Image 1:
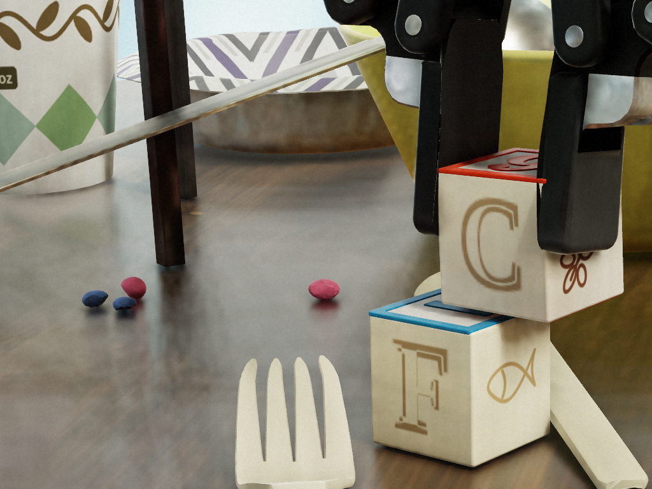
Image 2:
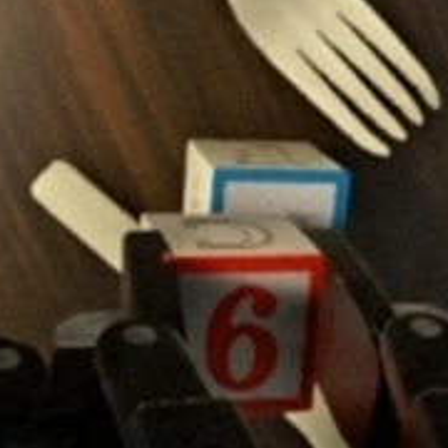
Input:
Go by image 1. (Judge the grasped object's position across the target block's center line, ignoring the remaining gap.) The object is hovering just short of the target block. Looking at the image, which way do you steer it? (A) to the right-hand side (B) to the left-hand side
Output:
B
